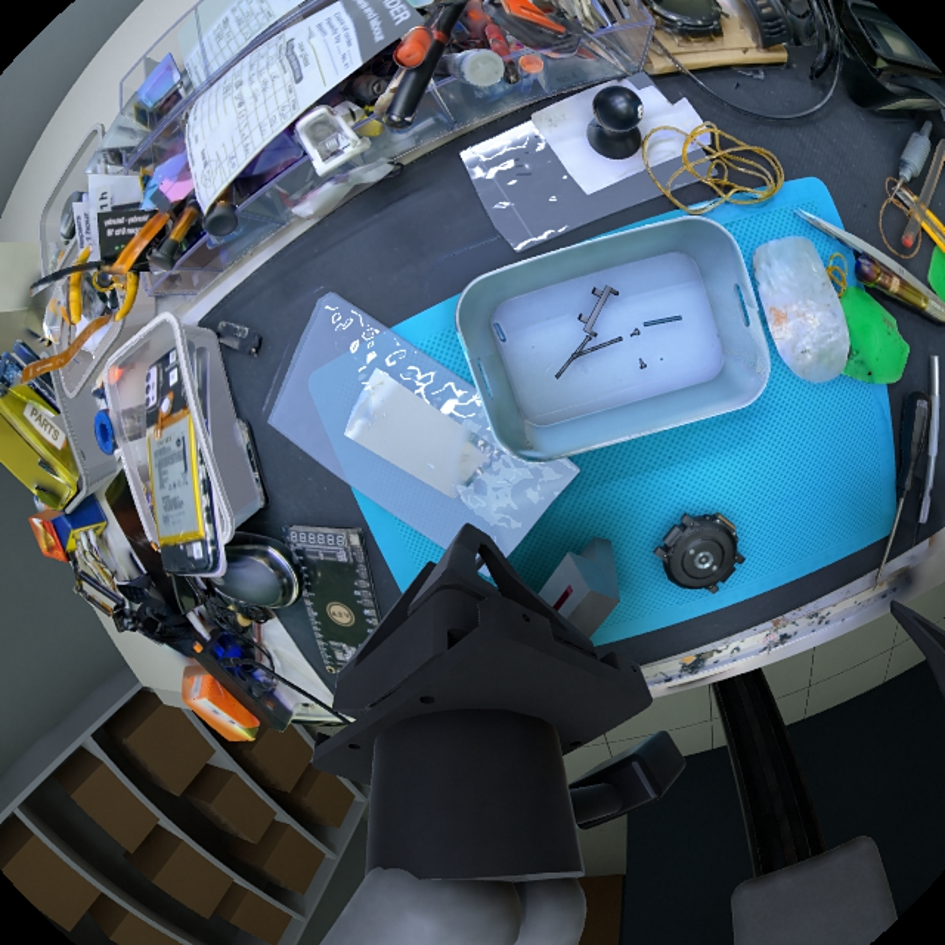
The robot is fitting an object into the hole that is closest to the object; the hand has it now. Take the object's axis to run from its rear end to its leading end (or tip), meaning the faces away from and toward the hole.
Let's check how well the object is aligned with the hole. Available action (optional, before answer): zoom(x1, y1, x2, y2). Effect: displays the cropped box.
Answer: zoom(470, 490, 620, 640)
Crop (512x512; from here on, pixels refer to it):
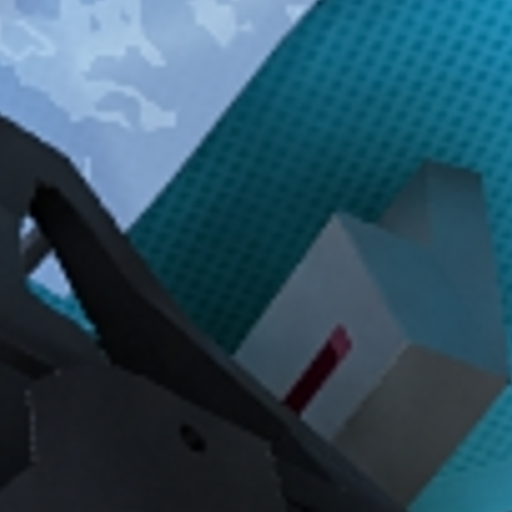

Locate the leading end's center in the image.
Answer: (55, 290)

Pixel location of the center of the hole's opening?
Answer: (279, 421)

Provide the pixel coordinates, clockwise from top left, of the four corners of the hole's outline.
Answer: (329, 339), (339, 360), (231, 500), (223, 478)

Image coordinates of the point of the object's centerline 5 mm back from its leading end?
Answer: (27, 272)

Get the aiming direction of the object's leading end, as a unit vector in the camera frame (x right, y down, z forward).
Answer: [0.79, 0.57, 0.20]

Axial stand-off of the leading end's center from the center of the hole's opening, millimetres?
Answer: 33.3 mm

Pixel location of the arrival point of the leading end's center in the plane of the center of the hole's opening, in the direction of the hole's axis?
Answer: (246, 363)

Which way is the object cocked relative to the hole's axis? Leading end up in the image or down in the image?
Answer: down

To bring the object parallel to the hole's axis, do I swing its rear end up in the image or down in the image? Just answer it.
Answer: down

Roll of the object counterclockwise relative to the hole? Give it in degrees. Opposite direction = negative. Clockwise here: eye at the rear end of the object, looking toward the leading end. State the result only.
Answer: -1

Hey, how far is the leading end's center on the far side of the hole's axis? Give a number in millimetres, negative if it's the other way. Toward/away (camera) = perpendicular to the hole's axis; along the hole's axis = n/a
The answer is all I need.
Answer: 14.7

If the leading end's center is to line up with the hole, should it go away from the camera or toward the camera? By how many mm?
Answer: toward, 14.7 mm

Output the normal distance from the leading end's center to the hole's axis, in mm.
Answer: 16.0 mm
